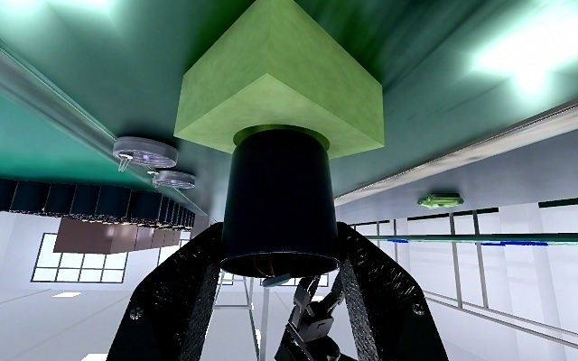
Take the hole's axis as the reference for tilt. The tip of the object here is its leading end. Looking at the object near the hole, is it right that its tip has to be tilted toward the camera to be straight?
Yes
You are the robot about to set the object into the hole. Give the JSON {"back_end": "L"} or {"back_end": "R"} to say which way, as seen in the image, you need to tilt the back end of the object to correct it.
{"back_end": "L"}
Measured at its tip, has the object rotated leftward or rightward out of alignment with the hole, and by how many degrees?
Leftward, 3°
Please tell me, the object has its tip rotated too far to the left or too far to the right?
Too far to the left.
